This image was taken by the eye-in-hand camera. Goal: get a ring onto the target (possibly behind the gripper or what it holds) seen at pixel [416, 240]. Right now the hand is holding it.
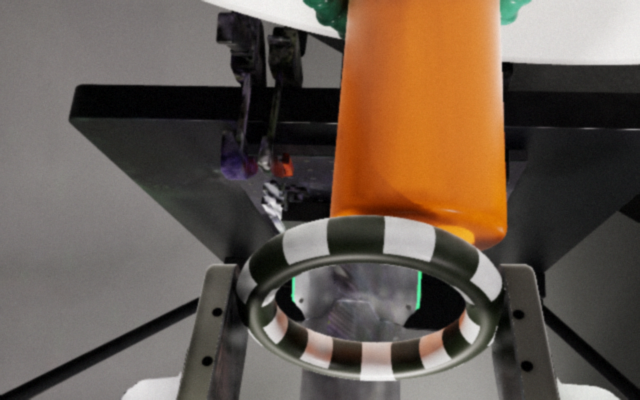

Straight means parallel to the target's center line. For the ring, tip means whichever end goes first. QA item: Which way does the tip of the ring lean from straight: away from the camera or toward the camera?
The tip leans 22° away from the camera.

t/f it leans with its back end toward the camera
true

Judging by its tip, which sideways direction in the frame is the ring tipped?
Left

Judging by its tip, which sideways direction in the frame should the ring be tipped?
Right

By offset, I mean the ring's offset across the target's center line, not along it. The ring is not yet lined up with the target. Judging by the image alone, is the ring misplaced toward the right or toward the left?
Toward the left

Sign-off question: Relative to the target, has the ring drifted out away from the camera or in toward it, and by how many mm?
Out away from the camera, 2.1 mm

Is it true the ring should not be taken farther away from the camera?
Yes
